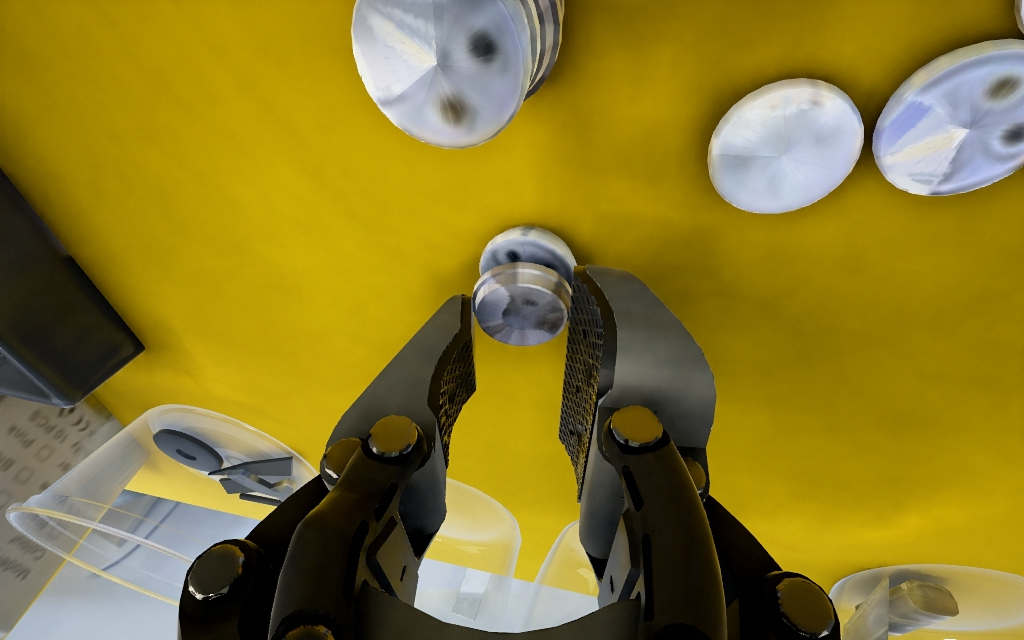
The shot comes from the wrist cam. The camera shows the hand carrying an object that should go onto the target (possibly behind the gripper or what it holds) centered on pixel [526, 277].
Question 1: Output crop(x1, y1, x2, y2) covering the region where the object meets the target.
crop(440, 190, 630, 380)
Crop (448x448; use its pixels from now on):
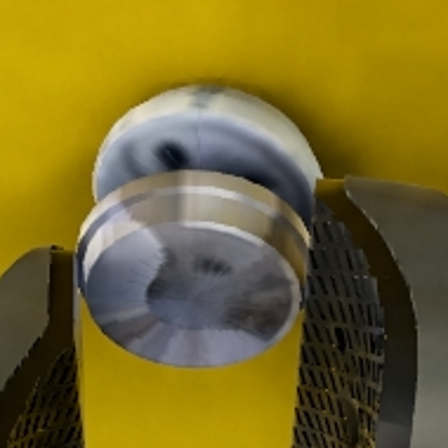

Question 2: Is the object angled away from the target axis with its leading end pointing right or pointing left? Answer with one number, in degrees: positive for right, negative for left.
-11

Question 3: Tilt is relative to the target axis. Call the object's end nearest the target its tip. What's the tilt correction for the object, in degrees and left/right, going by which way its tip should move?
11° right

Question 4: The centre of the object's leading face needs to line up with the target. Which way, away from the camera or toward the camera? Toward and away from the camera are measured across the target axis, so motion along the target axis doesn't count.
Toward

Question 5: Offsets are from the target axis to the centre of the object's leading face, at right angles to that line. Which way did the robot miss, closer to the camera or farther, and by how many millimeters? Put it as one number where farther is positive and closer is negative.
+4 mm

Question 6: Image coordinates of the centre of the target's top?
(204, 207)

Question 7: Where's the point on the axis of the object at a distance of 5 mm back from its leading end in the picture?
(192, 289)

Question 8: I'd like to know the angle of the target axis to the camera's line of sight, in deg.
42 degrees

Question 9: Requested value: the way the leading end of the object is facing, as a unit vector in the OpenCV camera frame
[0.05, -0.74, 0.68]

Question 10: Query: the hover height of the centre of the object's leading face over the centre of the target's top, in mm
4 mm

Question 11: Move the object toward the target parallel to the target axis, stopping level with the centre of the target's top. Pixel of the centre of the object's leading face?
(202, 233)

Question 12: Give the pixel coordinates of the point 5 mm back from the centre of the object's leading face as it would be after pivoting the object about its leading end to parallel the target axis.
(184, 287)
